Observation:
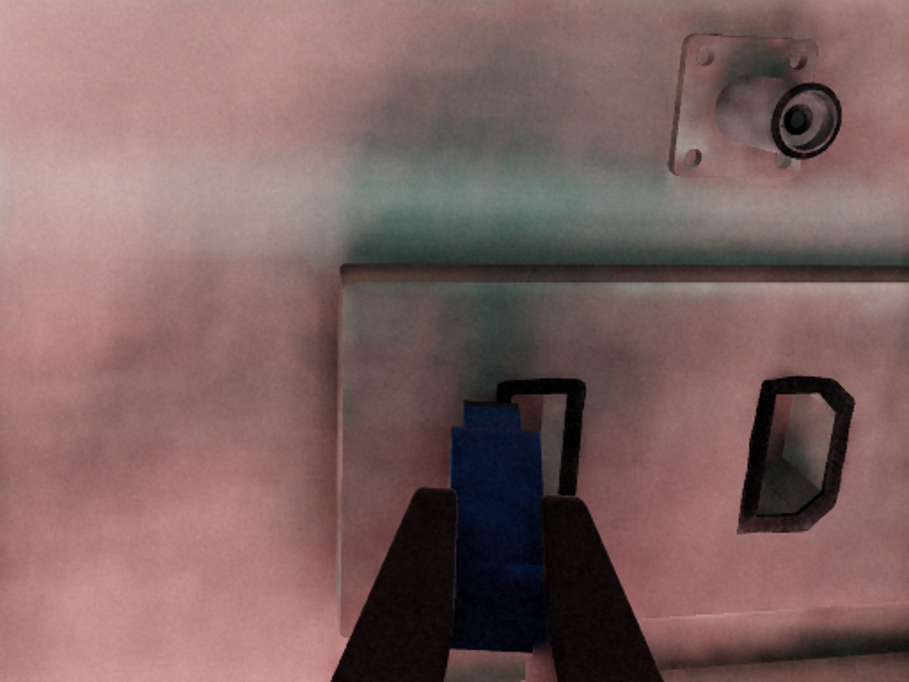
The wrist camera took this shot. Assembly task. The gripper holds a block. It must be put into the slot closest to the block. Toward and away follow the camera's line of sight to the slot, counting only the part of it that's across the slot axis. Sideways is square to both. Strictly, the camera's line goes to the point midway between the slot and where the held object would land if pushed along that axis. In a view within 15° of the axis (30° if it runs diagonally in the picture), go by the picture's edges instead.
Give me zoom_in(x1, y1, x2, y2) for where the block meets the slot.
zoom_in(270, 312, 640, 682)
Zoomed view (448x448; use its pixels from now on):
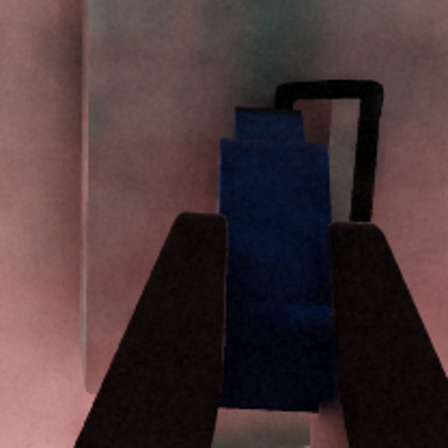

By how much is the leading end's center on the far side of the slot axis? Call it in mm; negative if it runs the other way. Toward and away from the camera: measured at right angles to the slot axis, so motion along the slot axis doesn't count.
-6.5

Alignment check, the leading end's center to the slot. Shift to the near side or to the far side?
far side

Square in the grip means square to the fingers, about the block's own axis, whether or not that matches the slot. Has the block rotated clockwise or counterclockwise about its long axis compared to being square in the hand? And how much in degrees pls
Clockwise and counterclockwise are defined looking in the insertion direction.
counterclockwise, 1°

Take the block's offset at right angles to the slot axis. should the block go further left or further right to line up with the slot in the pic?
further right

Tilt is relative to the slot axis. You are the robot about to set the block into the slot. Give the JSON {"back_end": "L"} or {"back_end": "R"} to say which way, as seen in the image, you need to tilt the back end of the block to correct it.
{"back_end": "R"}

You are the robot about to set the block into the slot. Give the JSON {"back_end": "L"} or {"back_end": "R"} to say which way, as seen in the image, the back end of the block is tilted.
{"back_end": "L"}

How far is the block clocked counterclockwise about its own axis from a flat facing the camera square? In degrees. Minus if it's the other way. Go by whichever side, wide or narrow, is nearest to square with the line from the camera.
-7

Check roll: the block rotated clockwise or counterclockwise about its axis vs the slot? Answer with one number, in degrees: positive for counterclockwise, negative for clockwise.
-1

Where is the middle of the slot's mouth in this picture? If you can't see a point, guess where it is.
(321, 183)

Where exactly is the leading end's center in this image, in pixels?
(261, 193)

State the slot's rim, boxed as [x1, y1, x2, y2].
[280, 97, 363, 266]

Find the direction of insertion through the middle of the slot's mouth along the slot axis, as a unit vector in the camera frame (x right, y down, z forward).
[-0.17, -0.32, 0.93]

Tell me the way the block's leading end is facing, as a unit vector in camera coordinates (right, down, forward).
[0.00, -0.34, 0.94]

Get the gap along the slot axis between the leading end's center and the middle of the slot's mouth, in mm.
7.7 mm

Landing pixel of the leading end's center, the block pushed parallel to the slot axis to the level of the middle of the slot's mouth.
(247, 160)
